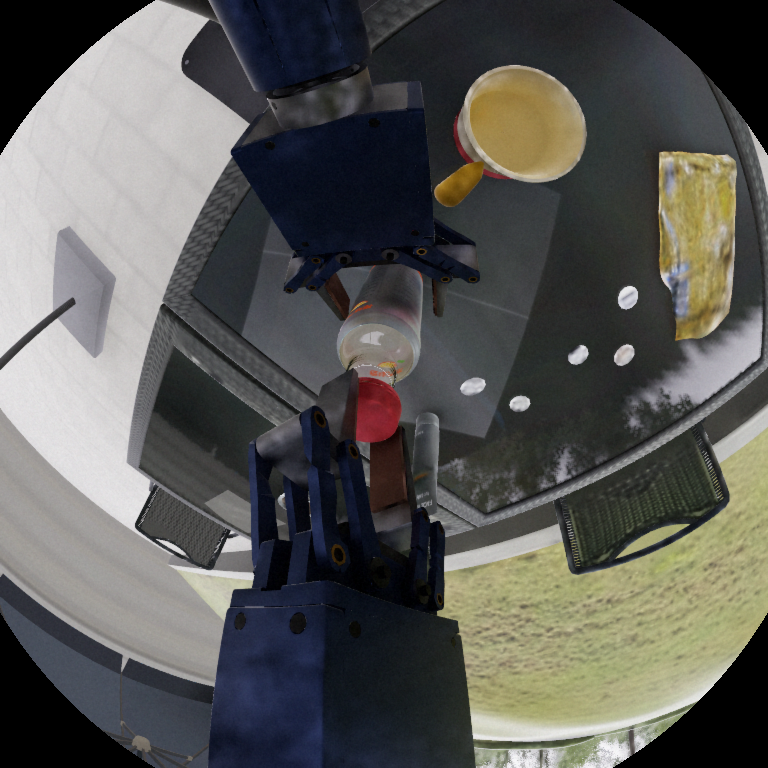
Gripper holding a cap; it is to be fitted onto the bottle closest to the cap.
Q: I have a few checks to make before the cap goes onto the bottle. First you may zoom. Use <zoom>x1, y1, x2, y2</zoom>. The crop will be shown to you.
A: <zoom>320, 340, 420, 440</zoom>
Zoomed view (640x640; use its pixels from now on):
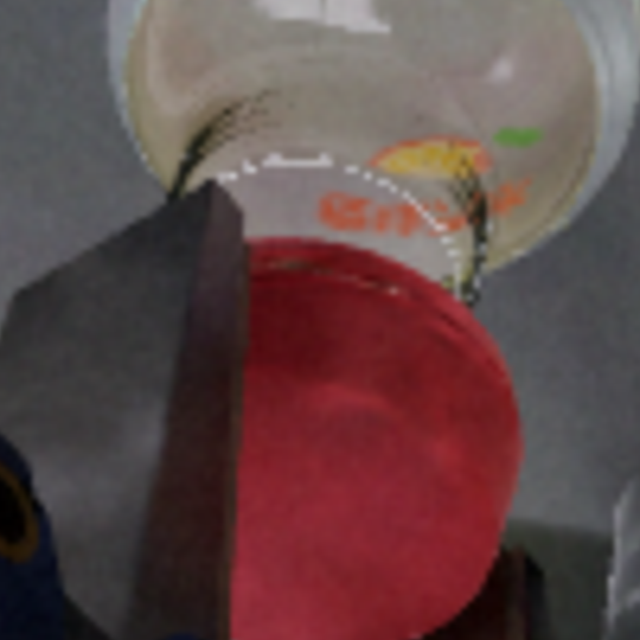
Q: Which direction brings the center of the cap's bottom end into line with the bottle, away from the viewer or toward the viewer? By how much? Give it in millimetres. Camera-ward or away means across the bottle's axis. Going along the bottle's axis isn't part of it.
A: toward, 3 mm
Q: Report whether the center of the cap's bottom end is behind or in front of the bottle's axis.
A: behind
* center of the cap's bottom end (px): [314, 385]
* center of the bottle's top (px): [315, 278]
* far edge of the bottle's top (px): [289, 388]
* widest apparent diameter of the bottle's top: 309 px
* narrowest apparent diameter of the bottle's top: 233 px
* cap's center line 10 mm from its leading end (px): [296, 463]
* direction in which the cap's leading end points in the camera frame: [0.12, -0.65, 0.75]
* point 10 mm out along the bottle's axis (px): [297, 348]
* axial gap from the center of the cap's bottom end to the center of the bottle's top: 11 mm
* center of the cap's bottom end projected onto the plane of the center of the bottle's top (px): [333, 304]
